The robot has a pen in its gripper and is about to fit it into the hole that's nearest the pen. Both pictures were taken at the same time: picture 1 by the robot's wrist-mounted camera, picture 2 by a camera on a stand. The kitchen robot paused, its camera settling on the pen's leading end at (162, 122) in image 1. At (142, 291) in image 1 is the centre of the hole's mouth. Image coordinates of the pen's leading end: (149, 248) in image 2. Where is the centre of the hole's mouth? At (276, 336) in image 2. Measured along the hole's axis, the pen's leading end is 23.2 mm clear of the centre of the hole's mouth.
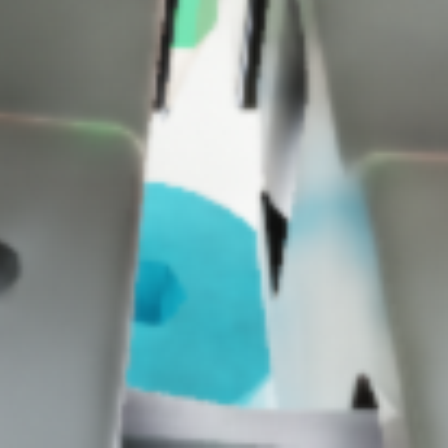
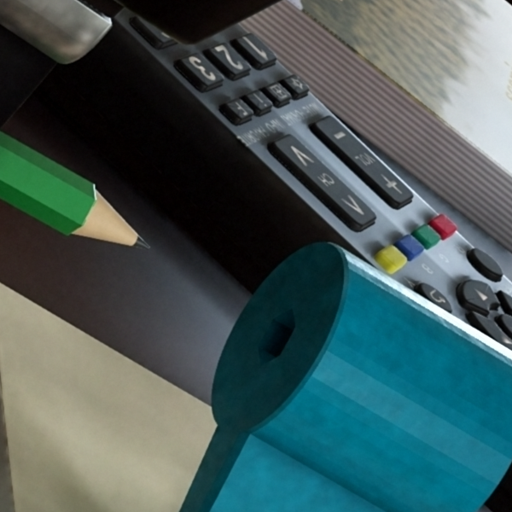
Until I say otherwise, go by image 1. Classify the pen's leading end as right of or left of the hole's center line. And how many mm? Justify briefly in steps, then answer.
Leading end at (162, 122), hole at (142, 291)
Gap along the axis ≈ 23.2 mm
Pushed straight in, it lands at (142, 304)
Its miss has a component of 1.5 px right
Scale that way ≈ 10.18 px/mm
Offset = 1.5 / 10.18 = 0.1 mm
=> Right, 0.1 mm
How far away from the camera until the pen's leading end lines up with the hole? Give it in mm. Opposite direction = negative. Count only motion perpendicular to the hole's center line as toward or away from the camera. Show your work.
Image 1: leading end at (162, 122), hole at (142, 291)
Image 2: leading end at (149, 248), hole at (276, 336)
Let g be the gap along the axis, d the offset away from image 1's camera, and s the offset to the right in image 1
s ≈ 0.1 mm
In image 1 it looks 14.5 mm out along the axis: 0.68 g + 0.73 d = 14.5
In image 2 it looks -1.6 mm across the axis (down is positive): 0.89 d - 0.46 s = -1.6
Solving: g = 23.2 mm, d = -1.7 mm
=> +1.7
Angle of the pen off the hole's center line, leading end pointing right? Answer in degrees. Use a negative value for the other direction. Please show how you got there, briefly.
Leading end at (162, 122)
10 mm back along its center line: (171, 34)
If it were straight, that would be at (172, 36)
The difference has a component of 0.8 px left
At about 11.15 px/mm, that's 0.8 / 11.15 = 0.1 mm
Its rear end leans asin(0.1 / 10) = 1° that way, so its leading end points right
=> +1
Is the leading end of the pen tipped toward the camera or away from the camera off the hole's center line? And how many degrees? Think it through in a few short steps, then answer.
If it were straight, the pen would be seen about 48° from end-on
It's seen about 49° from end-on
Its rear end leans 49 - 48 = 1° away from the camera, so its leading end points toward the camera
=> Toward, 1 degree
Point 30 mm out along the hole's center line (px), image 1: (168, 51)
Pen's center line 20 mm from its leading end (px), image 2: (27, 179)
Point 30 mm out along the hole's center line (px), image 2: (101, 233)
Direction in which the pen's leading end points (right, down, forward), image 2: [0.80, 0.45, 0.39]
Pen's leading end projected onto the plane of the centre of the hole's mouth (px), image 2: (283, 328)
